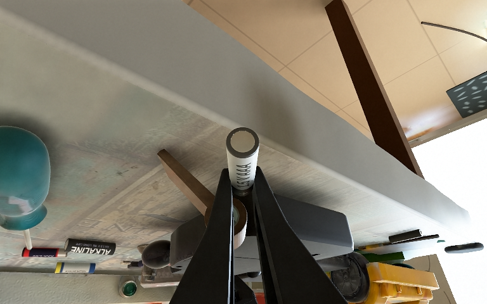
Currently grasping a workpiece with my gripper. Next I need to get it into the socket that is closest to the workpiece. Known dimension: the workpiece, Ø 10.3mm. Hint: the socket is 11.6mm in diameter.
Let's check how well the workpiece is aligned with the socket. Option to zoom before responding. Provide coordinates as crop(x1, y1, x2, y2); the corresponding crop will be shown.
crop(180, 130, 310, 260)
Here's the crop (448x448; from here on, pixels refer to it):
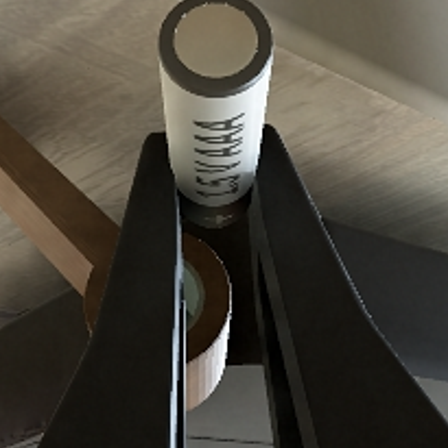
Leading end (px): (213, 193)
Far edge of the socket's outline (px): (157, 257)
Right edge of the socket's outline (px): (198, 294)
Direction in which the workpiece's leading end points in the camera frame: [-0.01, 0.42, 0.91]
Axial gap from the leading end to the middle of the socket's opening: 20.1 mm
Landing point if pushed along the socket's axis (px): (210, 248)
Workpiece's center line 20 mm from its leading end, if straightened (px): (216, 122)
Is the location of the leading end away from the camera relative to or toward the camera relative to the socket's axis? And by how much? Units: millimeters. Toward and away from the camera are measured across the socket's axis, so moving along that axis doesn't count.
7.0 mm away
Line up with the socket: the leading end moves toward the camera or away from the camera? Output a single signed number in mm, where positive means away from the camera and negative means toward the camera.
-7.0
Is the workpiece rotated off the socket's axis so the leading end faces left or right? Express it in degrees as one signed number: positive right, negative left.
1
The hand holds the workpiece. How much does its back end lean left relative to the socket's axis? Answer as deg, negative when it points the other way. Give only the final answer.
1
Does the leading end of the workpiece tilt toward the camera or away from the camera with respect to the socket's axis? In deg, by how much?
6° away
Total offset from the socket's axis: 10.6 mm
